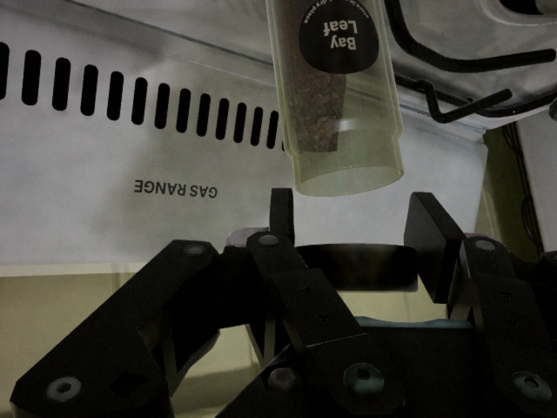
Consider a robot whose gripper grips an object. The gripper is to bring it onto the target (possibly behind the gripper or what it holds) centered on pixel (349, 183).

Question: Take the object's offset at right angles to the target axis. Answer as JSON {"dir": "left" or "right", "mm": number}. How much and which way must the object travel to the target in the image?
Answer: {"dir": "right", "mm": 3.2}

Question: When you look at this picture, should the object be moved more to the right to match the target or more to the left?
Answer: right

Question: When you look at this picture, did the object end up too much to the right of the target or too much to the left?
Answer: left

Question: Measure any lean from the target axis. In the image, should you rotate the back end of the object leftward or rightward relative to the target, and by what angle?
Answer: Rightward, 7°

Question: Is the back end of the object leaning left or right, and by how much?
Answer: Left, 7°
